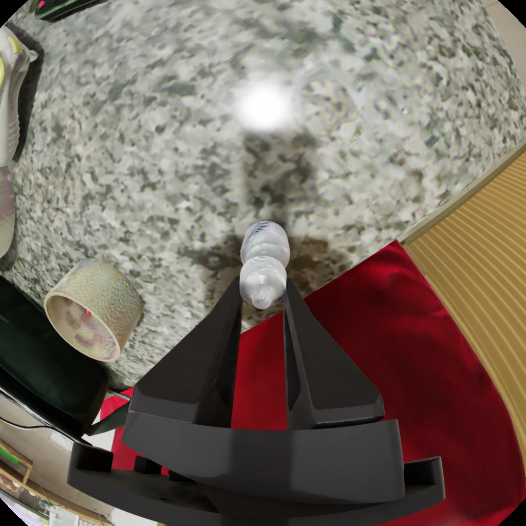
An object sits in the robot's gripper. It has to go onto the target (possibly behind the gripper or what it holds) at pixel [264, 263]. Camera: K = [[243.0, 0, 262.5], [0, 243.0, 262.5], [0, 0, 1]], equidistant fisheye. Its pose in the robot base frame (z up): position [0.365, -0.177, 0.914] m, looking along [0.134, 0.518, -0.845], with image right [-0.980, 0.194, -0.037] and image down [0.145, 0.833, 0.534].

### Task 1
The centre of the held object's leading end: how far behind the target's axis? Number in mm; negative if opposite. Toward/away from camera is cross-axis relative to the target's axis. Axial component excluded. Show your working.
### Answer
Leading end at x=263, y=273, target at x=264, y=263
Gap along the axis ≈ 15.6 mm
Pushed straight on, it lands at x=264, y=257
Its miss has a component of 5.5 px toward the viewer
Scale that way ≈ 1.53 px/mm
Offset = 5.5 / 1.53 = 3.6 mm
Answer: -3.6

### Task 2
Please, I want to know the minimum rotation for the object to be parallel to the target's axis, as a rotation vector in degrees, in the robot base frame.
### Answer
[3, 0, 0]

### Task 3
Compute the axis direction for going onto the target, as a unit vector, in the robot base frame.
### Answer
[0.00, 0.00, -1.00]

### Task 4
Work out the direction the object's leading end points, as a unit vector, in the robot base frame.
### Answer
[-0.01, -0.06, -1.00]
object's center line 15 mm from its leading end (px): x=262, y=294
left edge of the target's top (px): x=249, y=262
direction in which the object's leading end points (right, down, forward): [0.03, -0.58, 0.81]
